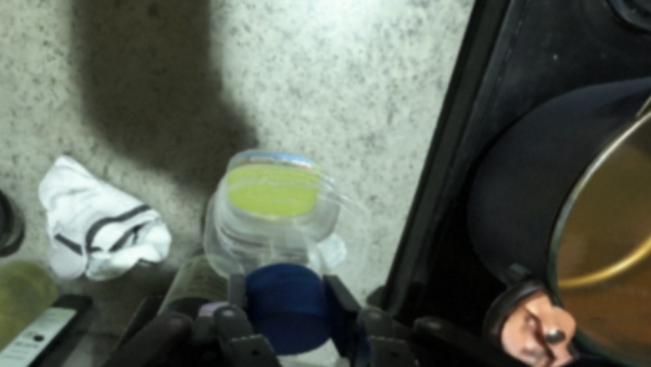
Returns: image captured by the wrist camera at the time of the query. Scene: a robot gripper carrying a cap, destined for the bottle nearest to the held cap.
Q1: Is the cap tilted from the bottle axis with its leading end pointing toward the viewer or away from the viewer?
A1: toward
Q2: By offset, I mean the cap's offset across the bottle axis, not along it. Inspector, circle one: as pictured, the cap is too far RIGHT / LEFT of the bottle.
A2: Left
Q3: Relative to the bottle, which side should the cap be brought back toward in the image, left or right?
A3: Right
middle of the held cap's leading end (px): (279, 288)
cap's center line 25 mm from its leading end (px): (285, 334)
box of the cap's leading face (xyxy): [238, 261, 322, 310]
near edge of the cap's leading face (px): (274, 262)
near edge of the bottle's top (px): (290, 246)
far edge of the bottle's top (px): (300, 307)
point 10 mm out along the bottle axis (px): (297, 287)
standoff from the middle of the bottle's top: 10.3 mm
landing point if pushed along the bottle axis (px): (278, 279)
